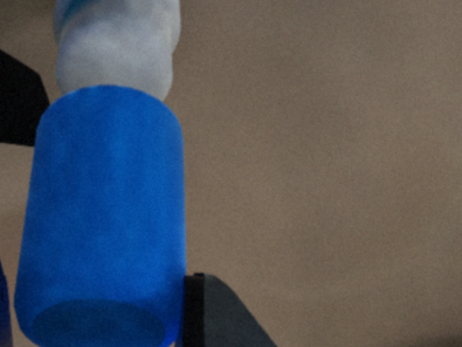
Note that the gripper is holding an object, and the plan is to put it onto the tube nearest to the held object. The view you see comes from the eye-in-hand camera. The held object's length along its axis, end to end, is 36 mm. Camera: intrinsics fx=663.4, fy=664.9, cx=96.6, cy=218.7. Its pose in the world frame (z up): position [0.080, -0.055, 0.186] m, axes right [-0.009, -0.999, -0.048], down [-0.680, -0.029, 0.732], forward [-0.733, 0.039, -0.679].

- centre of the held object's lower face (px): [109, 140]
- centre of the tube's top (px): [113, 79]
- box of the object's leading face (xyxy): [36, 84, 183, 187]
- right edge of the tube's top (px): [172, 82]
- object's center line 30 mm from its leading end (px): [100, 294]
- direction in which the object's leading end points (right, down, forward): [0.05, -0.80, 0.60]
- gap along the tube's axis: 16.8 mm
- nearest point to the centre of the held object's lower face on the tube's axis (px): [110, 138]
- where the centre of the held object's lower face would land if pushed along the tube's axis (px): [112, 81]
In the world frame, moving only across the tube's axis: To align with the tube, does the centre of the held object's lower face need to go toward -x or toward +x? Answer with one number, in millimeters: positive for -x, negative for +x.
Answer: -0.4
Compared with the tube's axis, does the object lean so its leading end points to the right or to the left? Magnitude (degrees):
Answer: 0°
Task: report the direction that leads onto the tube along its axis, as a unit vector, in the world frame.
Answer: [0.00, 0.00, -1.00]
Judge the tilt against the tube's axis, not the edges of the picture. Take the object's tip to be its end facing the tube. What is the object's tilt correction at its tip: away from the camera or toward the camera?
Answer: The tip needs 6° away from the camera.
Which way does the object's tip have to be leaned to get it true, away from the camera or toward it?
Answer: Away
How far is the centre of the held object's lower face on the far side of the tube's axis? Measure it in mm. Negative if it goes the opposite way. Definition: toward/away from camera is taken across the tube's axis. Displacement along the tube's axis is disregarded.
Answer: +0.4
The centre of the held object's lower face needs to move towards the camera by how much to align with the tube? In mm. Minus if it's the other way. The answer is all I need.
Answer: +0.4
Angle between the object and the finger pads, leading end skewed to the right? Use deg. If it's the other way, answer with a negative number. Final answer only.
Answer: +1
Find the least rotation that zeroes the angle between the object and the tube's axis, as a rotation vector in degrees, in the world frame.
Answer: [0, 6, 0]
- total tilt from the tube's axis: 6°
